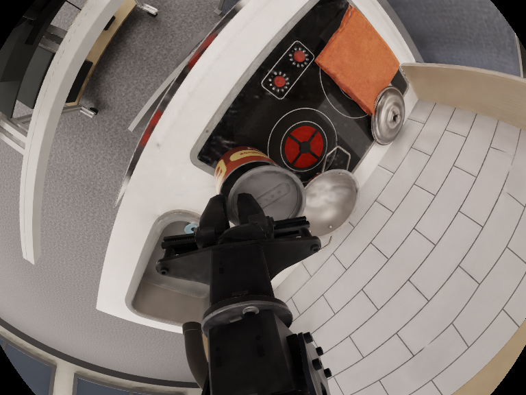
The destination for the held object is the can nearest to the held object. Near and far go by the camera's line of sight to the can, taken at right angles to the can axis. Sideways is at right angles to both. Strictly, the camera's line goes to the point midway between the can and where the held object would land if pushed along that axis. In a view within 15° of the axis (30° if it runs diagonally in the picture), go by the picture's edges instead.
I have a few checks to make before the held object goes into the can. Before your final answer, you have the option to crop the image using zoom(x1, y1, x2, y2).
zoom(220, 140, 350, 270)
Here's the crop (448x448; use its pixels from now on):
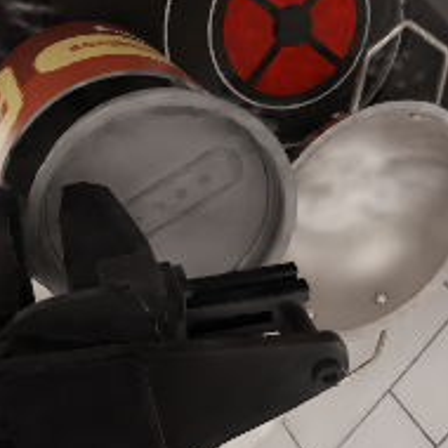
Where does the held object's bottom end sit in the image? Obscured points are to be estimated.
(158, 205)
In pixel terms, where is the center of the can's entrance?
(125, 194)
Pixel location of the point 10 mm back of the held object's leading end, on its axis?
(165, 224)
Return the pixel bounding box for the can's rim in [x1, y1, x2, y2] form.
[0, 74, 240, 297]
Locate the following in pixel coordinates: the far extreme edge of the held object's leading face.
(210, 289)
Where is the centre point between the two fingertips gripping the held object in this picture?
(45, 226)
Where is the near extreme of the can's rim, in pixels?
(62, 96)
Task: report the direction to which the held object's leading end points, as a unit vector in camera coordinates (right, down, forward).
[-0.17, -0.46, 0.87]
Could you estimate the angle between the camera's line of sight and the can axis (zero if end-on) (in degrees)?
31
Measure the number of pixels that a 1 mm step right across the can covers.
4.0
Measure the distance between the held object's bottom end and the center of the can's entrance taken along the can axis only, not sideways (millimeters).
5
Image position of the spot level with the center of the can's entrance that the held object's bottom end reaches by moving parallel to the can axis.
(151, 195)
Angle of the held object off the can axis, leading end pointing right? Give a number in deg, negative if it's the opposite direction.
6
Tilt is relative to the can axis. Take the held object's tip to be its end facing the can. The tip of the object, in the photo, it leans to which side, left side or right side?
right
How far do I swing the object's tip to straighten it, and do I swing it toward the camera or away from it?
4°, toward the camera
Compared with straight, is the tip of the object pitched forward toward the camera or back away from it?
The tip is pitched back away from the camera.
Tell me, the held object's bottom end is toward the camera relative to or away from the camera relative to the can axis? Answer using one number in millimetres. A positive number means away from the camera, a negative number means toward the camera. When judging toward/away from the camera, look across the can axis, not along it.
4
